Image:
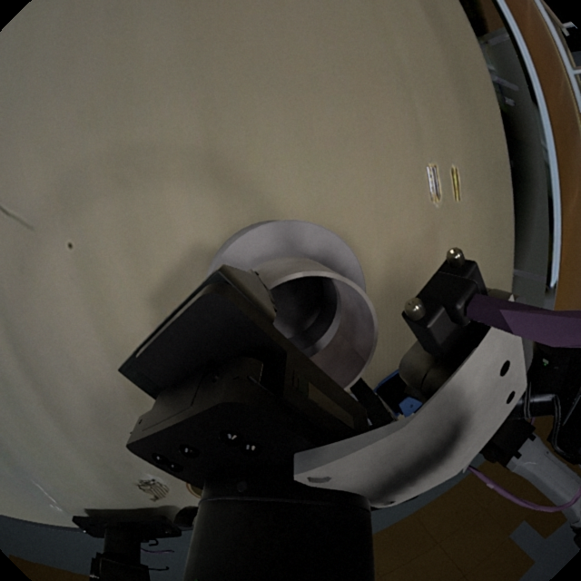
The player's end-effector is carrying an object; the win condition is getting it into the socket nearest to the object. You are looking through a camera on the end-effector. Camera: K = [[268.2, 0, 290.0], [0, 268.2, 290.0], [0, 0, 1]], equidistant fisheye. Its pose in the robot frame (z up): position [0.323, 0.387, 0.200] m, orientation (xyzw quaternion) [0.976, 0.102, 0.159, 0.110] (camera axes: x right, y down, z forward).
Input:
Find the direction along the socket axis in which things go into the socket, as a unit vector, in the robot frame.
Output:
[0.00, 0.00, -1.00]

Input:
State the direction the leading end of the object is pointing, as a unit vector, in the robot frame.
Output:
[0.07, 0.03, -1.00]

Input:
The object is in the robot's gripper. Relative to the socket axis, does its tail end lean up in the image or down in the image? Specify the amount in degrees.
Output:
1° down

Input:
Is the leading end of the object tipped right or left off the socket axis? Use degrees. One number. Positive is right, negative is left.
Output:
4

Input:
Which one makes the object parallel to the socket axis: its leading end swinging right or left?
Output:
left

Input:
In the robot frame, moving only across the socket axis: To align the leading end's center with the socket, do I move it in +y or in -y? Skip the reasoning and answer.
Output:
-y

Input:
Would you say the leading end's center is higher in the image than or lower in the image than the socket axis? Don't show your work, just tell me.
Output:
higher

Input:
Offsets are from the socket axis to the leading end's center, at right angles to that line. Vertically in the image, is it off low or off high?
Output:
High
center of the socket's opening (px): (291, 308)
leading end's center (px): (289, 315)
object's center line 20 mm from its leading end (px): (296, 327)
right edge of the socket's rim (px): (337, 303)
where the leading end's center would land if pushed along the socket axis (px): (277, 301)
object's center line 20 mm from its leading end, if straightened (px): (299, 326)
